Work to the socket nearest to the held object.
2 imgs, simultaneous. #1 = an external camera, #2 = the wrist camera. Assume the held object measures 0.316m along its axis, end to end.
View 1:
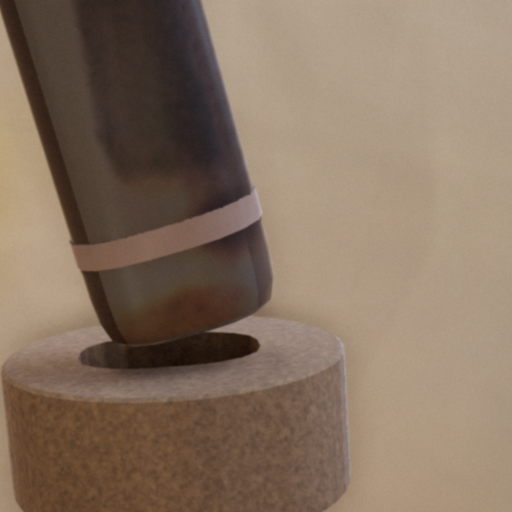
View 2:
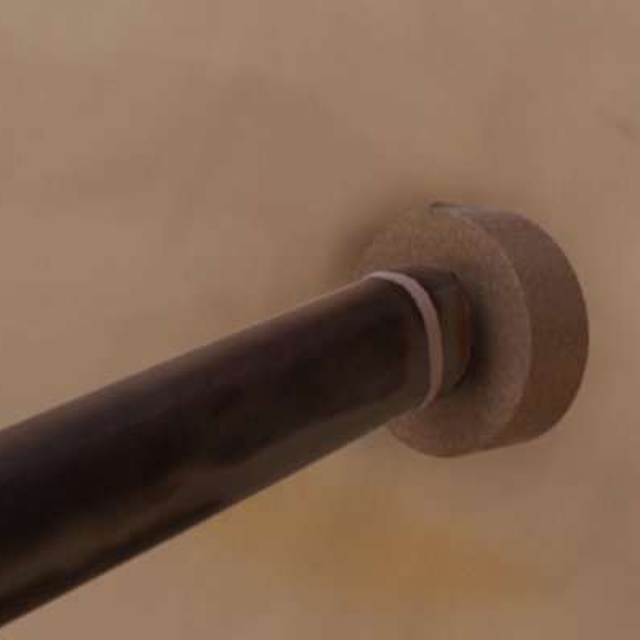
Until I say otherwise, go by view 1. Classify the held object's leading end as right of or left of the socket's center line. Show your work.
Leading end at [191, 317], socket at [168, 349]
Gap along the axis ≈ 7.2 mm
Pushed straight in, it lands at [194, 358]
Its miss has a component of 25.6 px right
Scale that way ≈ 5.67 px/mm
Offset = 25.6 / 5.67 = 4.5 mm
Answer: Right
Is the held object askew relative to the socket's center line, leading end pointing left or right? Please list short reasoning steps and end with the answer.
Leading end at [191, 317]
50 mm back along its center line: [106, 29]
If it were straight, that would be at [169, 18]
The difference has a component of 62.3 px left
At about 6.23 px/mm, that's 62.3 / 6.23 = 10.0 mm
Its tail end leans asin(10.0 / 50) = 12° that way, so its leading end points right
Answer: Right
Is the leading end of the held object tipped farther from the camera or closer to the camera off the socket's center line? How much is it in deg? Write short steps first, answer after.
If it were straight, the held object would be seen about 79° from end-on
It's seen about 72° from end-on
Its tail end leans 79 - 72 = 7° closer to the camera, so its leading end points farther from the camera
Answer: Farther, 7 deg
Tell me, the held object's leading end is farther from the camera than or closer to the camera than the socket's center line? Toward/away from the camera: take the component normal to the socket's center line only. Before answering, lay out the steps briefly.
View 1: leading end at [191, 317], socket at [168, 349]
View 2: leading end at [436, 321], socket at [431, 331]
Let g be the gap along the axis, d the offset away from view 1's camera, and s the offset to the right in view 1
s ≈ 4.5 mm
In view 1 it looks 5.2 mm out along the axis: 0.97 g + 0.23 d = 5.2
In view 2 it looks -1.5 mm out along the axis: 0.68 g + 0.71 d - 0.18 s = -1.5
Solving: g = 7.2 mm, d = -7.9 mm
Answer: Closer
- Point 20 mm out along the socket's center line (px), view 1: [159, 240]
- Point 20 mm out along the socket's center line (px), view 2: [374, 337]
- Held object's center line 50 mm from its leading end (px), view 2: [297, 387]
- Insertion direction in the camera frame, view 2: [0.74, 0.05, 0.67]
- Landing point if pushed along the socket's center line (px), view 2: [456, 319]
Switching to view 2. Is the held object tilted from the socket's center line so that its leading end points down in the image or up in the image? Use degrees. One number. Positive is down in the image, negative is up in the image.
-13
